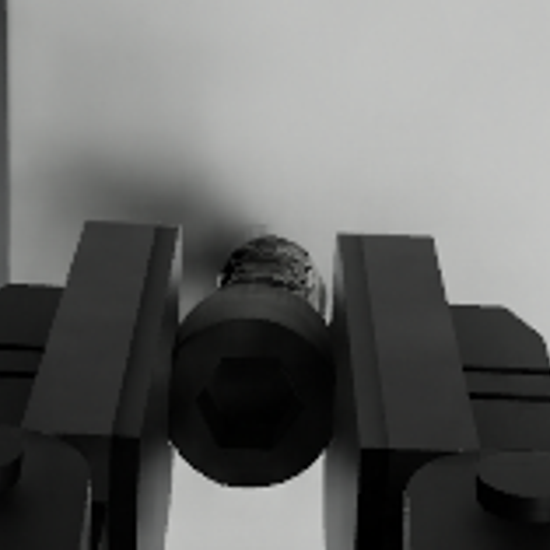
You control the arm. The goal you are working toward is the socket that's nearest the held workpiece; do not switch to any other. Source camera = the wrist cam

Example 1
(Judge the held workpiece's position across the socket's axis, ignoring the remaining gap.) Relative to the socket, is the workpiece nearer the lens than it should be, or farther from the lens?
Nearer

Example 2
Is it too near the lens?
Yes

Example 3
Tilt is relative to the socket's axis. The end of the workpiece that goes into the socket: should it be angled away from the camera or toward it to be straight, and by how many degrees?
Toward the camera, 12°

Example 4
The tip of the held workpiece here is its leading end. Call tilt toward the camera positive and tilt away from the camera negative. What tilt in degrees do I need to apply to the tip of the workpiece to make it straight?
+12°
